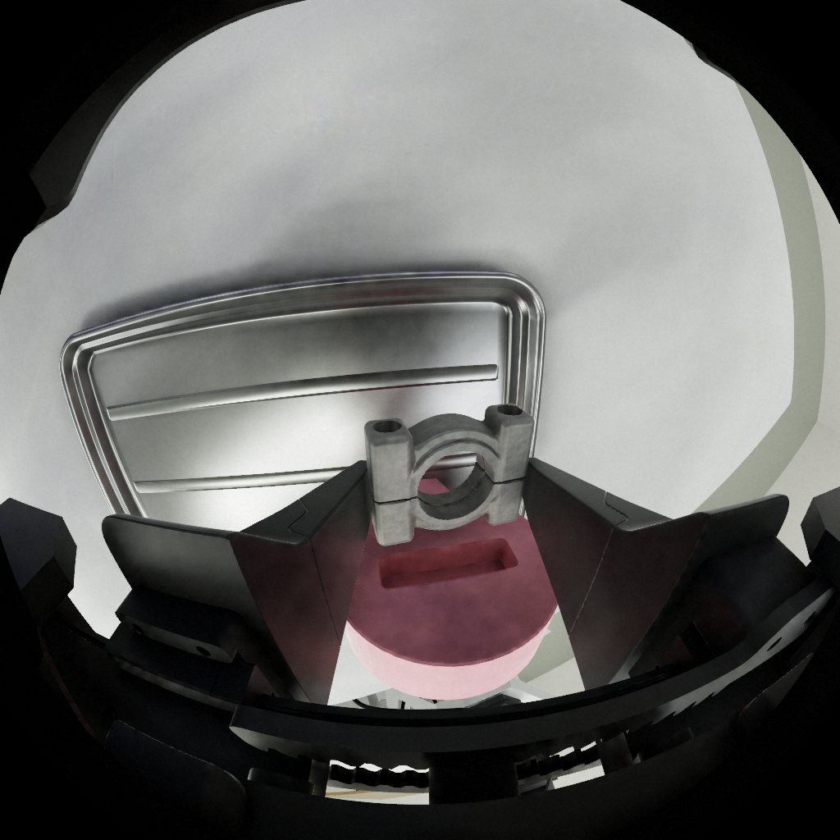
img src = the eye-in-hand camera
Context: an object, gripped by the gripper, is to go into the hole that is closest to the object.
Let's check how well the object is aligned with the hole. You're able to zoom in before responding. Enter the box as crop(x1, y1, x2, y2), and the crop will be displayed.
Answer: crop(300, 380, 550, 630)
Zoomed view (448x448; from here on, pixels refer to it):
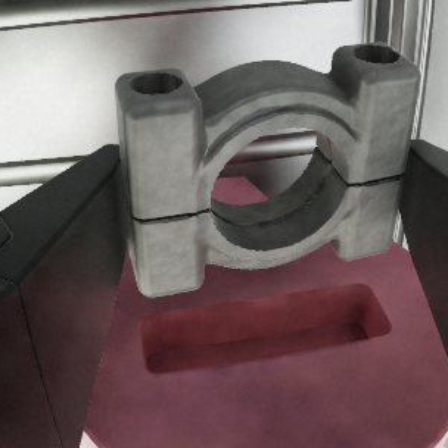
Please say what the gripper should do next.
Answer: Twist the object 5 degrees clockwise, as seen from its back end. Then slide it straight in.
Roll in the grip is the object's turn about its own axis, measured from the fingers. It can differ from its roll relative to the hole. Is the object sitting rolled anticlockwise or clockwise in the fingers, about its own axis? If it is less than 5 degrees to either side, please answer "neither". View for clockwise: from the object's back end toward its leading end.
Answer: anticlockwise
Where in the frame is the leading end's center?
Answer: (264, 258)
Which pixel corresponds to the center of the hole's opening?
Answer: (265, 326)
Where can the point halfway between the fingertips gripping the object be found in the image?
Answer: (254, 170)
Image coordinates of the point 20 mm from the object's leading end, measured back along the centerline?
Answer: (269, 169)
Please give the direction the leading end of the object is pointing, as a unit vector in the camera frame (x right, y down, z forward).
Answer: [0.00, 0.91, 0.41]
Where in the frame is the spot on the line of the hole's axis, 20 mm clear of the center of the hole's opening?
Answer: (269, 254)
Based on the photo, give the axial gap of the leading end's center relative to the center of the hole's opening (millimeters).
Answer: 20
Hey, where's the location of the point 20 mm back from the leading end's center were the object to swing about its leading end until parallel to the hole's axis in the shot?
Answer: (268, 169)
